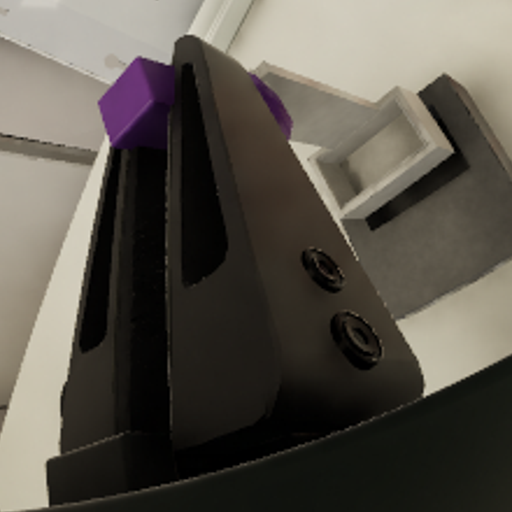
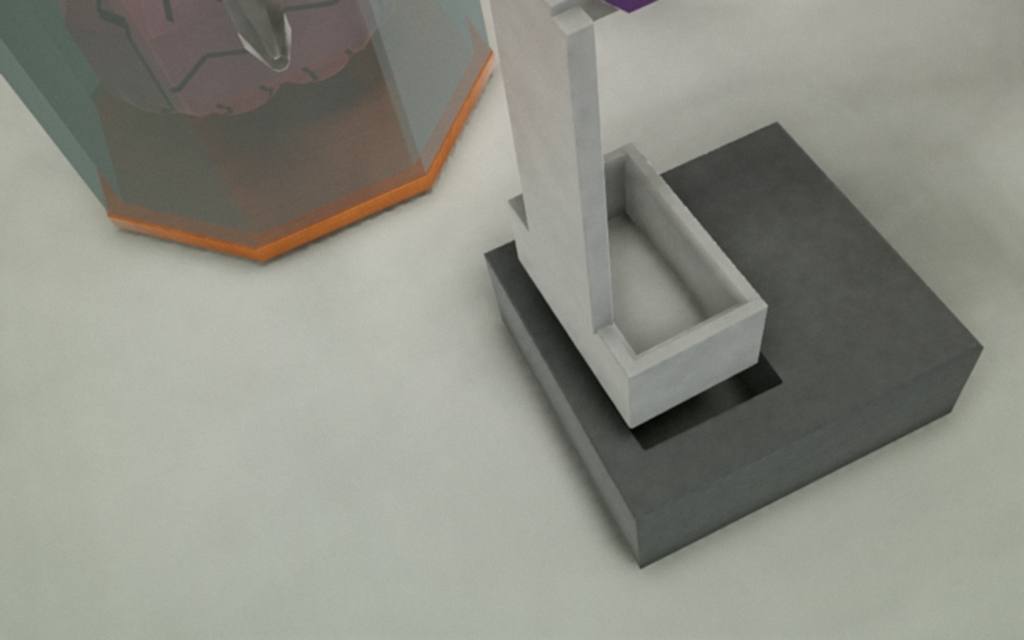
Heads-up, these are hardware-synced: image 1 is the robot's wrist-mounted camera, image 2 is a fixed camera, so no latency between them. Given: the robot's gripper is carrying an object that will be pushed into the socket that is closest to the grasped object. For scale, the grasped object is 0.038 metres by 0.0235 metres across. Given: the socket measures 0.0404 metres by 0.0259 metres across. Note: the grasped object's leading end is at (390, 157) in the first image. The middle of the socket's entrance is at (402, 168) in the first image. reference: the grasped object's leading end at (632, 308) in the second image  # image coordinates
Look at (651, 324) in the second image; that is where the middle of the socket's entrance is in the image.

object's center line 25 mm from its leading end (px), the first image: (353, 150)
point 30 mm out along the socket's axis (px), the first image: (360, 158)
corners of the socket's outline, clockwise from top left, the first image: (340, 168), (431, 102), (470, 167), (371, 232)
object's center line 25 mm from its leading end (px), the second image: (629, 211)
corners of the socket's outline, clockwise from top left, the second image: (532, 272), (659, 214), (783, 382), (640, 452)
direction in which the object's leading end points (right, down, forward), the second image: [0.12, 0.54, 0.83]
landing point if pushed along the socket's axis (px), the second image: (633, 329)
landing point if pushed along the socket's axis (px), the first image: (399, 159)

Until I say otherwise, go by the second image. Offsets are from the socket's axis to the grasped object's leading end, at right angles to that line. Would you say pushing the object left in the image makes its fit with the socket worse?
Yes

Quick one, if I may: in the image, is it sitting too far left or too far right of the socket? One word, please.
left

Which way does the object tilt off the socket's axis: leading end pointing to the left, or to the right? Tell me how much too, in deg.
1.3° left

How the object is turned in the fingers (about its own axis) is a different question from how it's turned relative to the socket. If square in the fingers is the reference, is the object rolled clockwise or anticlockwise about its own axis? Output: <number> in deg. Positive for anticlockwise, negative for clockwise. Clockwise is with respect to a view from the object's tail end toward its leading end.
1.0

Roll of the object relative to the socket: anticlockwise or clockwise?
anticlockwise

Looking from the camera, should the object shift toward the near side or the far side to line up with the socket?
Far side

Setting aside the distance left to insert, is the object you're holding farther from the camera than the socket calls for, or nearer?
Nearer
